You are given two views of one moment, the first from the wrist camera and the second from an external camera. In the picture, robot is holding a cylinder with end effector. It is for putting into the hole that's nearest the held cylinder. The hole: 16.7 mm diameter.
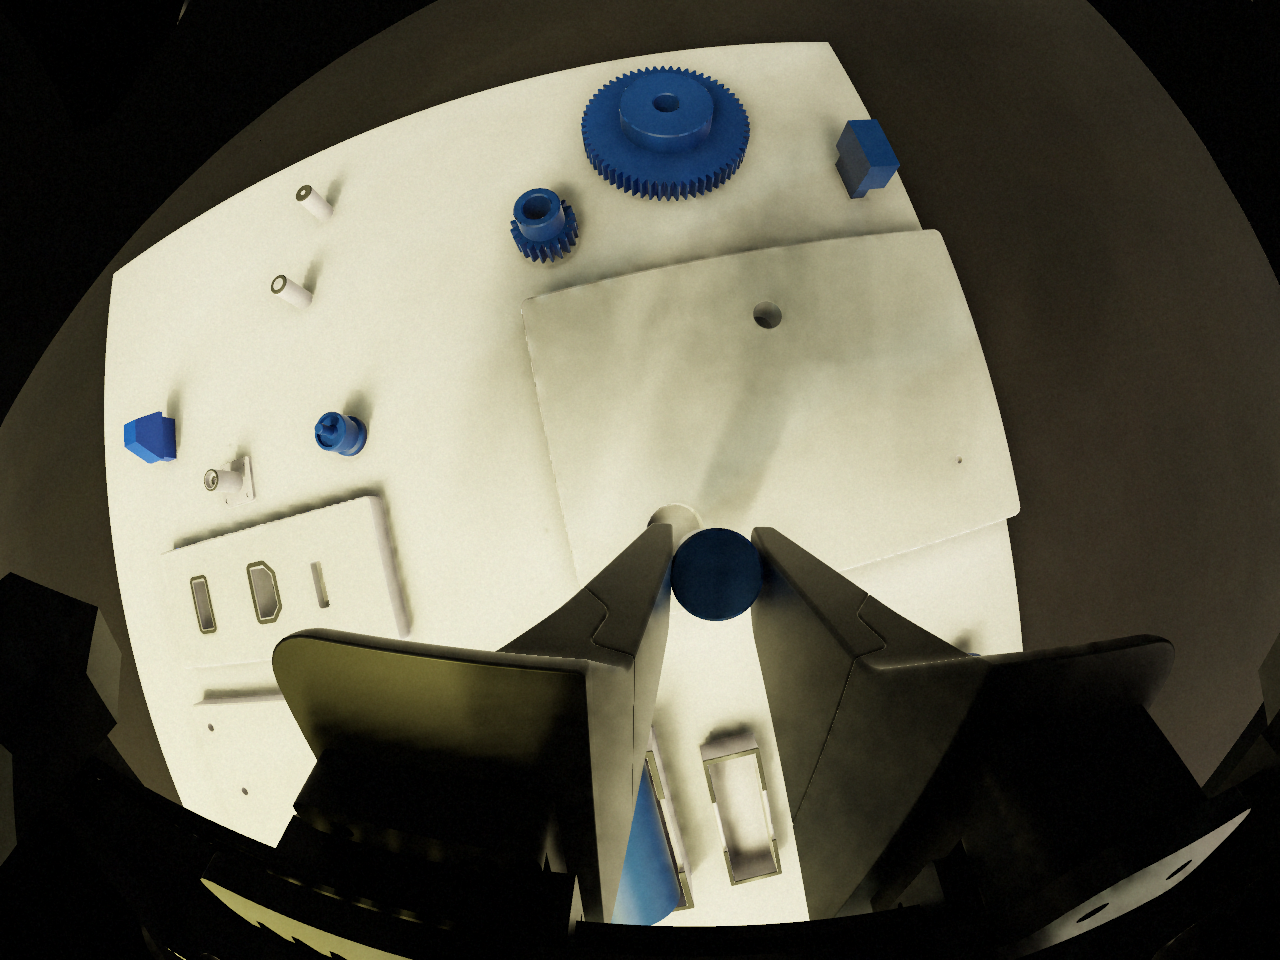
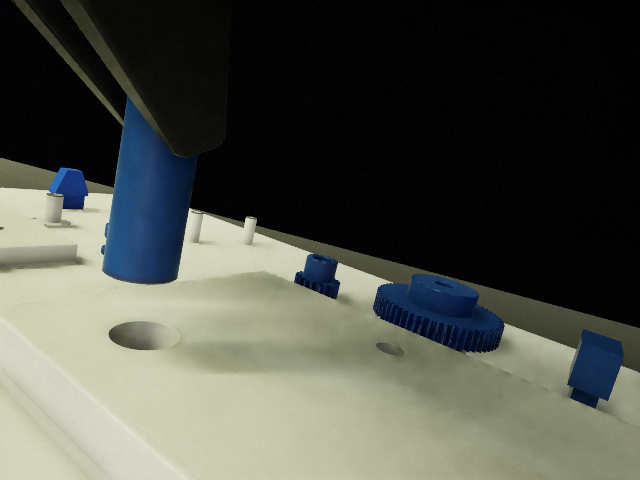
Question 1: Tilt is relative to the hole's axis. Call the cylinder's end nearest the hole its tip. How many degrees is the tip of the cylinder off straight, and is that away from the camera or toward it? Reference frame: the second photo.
4°, toward the camera

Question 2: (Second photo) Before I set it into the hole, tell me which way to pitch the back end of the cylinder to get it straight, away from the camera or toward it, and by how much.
Toward the camera by 4°

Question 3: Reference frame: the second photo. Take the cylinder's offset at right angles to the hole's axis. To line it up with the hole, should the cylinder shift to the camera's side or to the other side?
the other side

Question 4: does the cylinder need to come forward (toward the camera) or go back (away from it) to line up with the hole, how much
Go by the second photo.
back, 8.8 mm
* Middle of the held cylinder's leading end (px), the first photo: (704, 559)
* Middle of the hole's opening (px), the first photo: (675, 532)
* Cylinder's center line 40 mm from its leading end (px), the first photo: (713, 571)
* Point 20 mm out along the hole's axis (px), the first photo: (678, 535)
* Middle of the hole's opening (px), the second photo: (145, 334)
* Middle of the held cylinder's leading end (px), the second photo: (140, 274)
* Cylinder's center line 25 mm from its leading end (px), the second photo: (157, 166)
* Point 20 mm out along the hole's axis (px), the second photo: (156, 260)
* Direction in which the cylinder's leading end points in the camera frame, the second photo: [-0.20, 0.97, 0.12]
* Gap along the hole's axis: 18.7 mm
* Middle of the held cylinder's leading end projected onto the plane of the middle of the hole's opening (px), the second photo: (129, 349)
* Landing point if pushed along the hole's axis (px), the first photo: (698, 553)
